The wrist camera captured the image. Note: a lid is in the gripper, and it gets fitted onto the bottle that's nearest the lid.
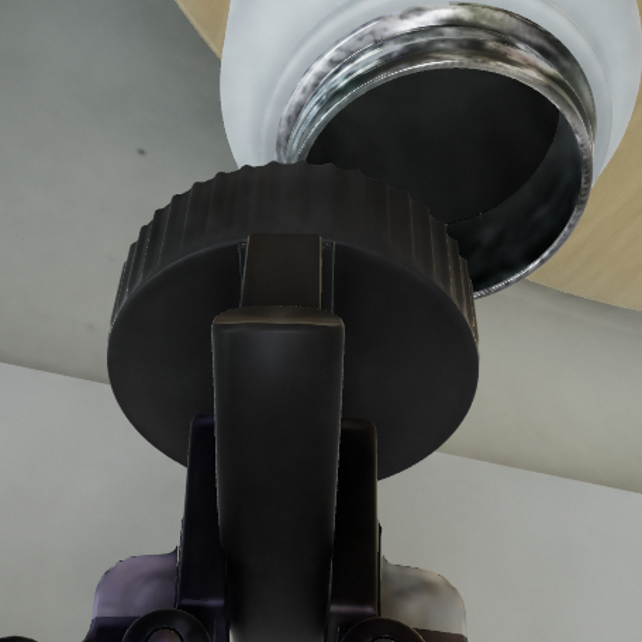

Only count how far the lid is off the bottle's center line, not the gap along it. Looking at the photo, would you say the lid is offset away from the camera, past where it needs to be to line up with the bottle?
Yes
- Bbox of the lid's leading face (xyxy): [121, 158, 471, 422]
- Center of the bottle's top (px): [437, 198]
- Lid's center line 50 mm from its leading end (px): [282, 517]
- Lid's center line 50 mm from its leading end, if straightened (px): [285, 517]
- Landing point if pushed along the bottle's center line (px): [295, 261]
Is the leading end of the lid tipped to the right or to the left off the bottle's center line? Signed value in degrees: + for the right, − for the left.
0.4
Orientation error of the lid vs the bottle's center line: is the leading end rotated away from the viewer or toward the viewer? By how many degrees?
Away, 0.1°
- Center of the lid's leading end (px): [293, 308]
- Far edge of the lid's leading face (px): [306, 422]
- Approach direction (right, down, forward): [0.08, -0.73, 0.68]
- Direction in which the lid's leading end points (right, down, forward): [0.08, -0.73, 0.68]
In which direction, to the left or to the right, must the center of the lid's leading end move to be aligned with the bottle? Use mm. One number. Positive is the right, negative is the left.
28.7
